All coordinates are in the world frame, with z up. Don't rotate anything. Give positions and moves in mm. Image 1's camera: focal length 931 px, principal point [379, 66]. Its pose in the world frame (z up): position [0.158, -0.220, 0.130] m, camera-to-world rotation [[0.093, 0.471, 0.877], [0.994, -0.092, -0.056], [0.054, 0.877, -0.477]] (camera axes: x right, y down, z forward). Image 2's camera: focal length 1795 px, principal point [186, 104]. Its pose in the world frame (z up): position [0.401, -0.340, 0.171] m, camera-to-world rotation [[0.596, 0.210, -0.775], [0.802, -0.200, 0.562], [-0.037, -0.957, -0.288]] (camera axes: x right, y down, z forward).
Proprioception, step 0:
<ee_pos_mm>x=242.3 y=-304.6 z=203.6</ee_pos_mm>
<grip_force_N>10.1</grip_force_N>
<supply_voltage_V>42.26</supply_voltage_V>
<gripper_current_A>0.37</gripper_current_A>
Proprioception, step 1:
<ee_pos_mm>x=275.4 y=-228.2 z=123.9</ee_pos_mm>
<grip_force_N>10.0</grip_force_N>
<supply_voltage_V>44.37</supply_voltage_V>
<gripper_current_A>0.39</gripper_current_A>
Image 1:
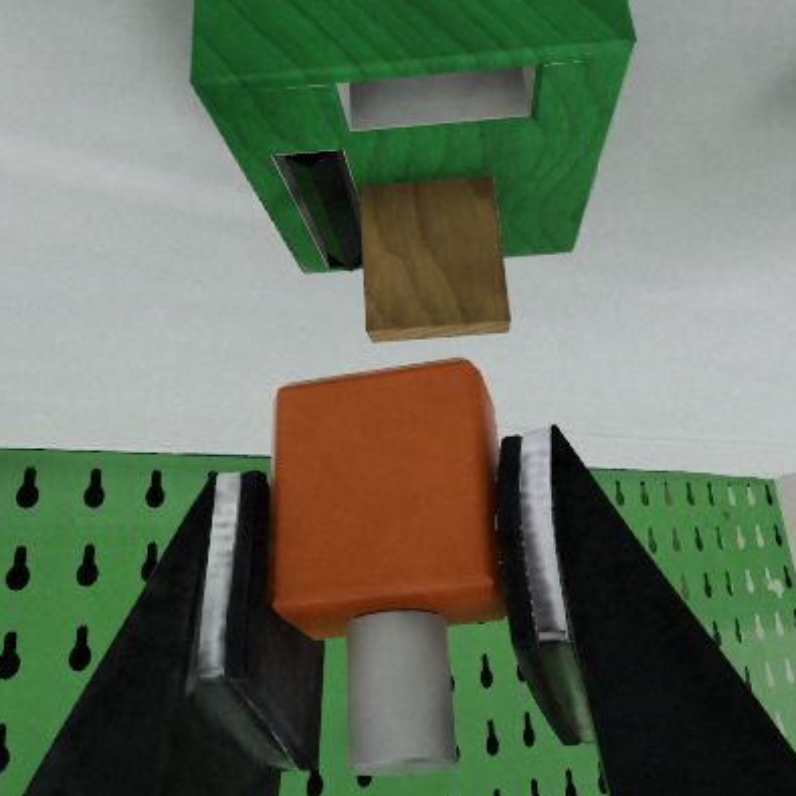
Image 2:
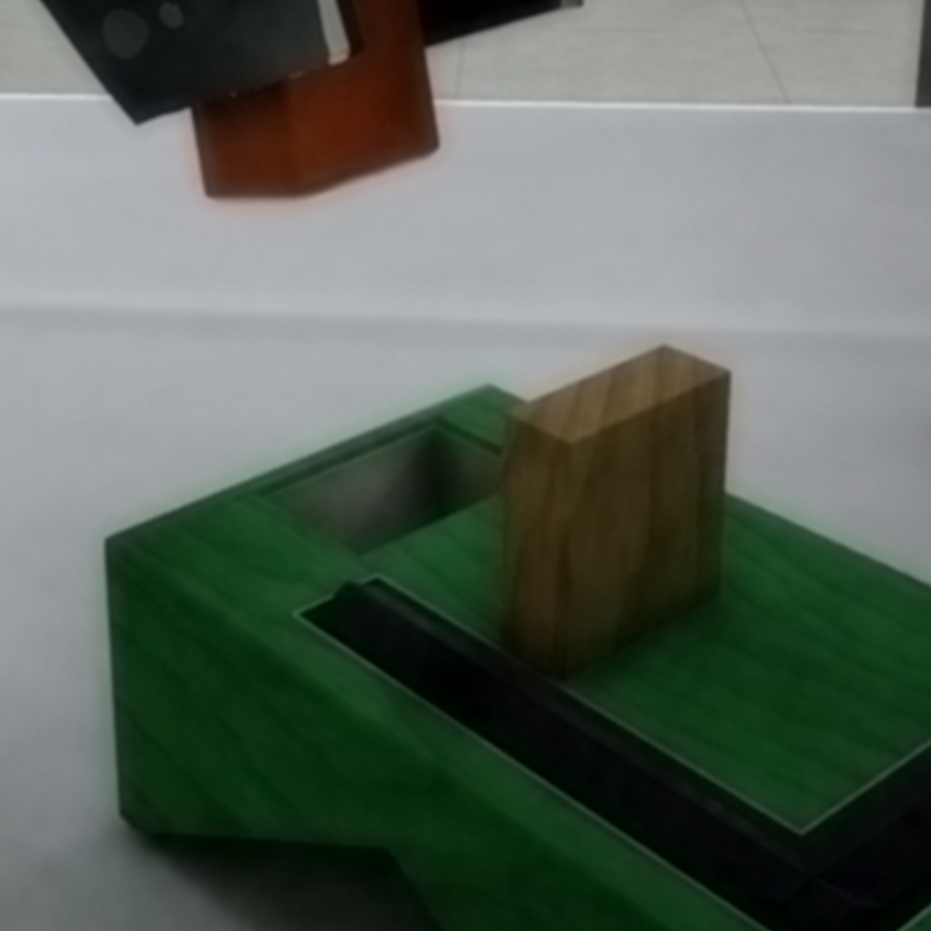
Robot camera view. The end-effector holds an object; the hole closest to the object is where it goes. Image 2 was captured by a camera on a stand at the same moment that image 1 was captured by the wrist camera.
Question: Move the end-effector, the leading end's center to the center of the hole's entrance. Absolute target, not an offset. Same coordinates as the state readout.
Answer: x=276.1 y=-218.9 z=87.4
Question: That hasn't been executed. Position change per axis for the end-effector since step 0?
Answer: x=33.1 y=76.4 z=-79.7
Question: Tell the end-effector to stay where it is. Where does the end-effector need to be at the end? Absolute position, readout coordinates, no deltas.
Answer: x=275.4 y=-228.2 z=123.9
